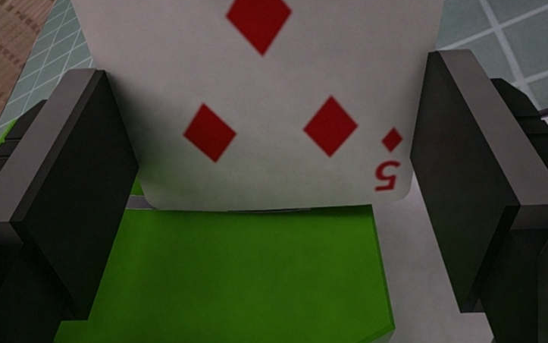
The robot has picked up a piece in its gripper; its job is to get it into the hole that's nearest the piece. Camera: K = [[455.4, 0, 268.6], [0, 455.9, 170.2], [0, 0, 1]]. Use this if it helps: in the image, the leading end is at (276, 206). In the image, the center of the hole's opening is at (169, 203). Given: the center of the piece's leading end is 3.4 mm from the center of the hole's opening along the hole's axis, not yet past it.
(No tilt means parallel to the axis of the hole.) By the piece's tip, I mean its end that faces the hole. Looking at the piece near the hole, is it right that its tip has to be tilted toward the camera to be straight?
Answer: No
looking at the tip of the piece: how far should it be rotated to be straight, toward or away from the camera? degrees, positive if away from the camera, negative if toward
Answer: +2°
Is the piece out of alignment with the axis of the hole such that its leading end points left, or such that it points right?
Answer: right
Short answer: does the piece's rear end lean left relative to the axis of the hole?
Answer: yes
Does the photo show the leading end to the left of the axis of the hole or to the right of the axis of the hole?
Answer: right
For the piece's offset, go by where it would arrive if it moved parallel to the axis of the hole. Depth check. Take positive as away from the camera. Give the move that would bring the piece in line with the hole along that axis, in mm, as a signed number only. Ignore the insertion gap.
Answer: +4.5
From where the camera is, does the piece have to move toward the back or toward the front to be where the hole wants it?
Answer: back
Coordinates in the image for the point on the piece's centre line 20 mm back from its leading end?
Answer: (269, 132)
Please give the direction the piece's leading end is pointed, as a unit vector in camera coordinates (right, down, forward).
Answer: [0.07, 0.74, 0.67]
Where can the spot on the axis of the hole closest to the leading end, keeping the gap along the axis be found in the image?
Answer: (168, 193)
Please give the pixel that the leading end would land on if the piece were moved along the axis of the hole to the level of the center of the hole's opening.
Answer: (274, 217)
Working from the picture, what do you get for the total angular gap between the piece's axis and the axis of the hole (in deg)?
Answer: 8°
